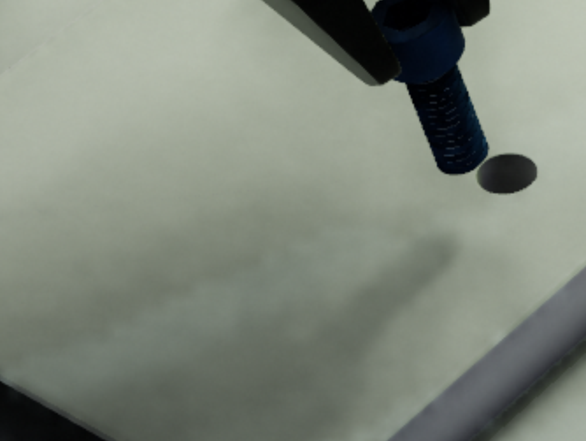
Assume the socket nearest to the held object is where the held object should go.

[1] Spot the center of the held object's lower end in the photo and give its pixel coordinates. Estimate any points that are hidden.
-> x=463, y=157
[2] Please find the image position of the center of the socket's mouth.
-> x=506, y=173
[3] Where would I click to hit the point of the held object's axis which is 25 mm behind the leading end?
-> x=414, y=30
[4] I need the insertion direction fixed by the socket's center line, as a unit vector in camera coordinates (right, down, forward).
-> [0.06, 0.77, 0.64]
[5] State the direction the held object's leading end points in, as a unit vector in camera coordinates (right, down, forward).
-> [0.24, 0.74, 0.63]
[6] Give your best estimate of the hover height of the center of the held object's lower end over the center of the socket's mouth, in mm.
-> 10 mm
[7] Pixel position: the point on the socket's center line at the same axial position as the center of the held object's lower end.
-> x=499, y=124
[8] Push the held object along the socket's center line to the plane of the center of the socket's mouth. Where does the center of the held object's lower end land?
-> x=470, y=206
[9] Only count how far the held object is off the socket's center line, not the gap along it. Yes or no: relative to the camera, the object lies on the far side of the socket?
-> No
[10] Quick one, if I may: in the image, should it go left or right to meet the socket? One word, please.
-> right
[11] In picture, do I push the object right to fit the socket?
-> Yes
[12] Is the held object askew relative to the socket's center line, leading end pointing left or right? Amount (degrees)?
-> Right, 10°
